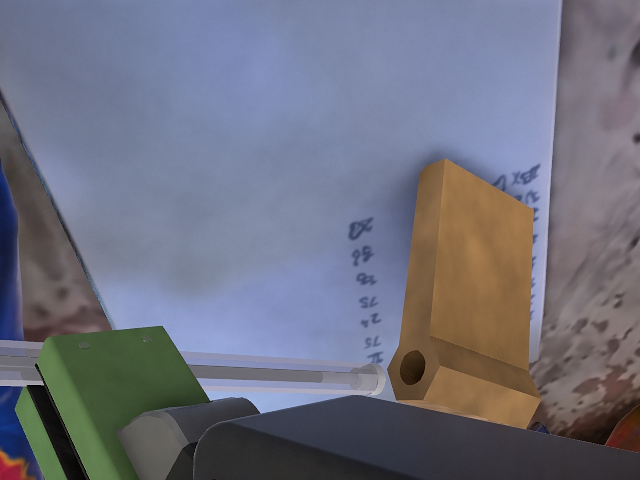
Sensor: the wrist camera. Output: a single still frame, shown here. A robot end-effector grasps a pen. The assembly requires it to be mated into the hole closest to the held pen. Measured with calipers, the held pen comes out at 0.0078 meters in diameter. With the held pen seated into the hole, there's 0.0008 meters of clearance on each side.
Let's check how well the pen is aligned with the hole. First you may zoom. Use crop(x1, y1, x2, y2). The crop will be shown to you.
crop(240, 230, 490, 480)
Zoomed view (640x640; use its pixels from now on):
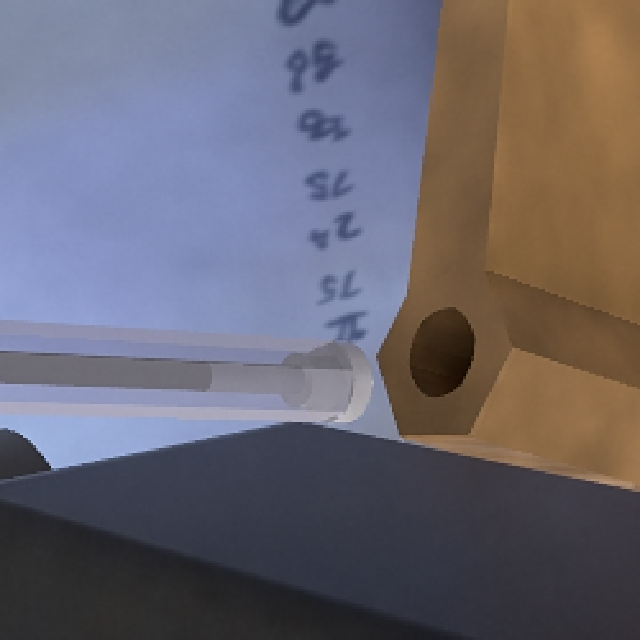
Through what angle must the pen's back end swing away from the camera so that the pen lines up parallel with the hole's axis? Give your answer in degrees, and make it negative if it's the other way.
+2
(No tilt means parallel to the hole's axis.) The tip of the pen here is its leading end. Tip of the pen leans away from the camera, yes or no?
Yes
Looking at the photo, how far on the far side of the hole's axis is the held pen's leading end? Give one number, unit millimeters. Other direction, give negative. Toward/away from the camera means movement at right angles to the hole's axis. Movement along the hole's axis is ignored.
-4
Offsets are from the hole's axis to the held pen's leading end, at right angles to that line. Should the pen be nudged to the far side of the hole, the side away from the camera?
Yes
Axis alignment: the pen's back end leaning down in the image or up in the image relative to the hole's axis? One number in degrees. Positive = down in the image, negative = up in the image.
+10
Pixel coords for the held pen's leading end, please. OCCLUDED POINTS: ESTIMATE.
(350, 382)
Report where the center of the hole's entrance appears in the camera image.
(441, 352)
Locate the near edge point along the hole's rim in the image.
(473, 361)
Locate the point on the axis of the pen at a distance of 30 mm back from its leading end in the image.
(94, 371)
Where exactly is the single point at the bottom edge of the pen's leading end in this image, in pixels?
(344, 422)
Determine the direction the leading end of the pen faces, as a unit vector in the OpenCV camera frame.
[0.79, 0.16, 0.59]
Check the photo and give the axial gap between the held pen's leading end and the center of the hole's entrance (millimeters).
15 mm
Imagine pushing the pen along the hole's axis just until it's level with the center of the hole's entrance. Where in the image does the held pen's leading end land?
(455, 412)
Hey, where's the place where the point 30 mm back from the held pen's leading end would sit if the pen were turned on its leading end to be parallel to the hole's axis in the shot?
(101, 309)
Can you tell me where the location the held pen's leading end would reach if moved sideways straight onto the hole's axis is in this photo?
(338, 319)
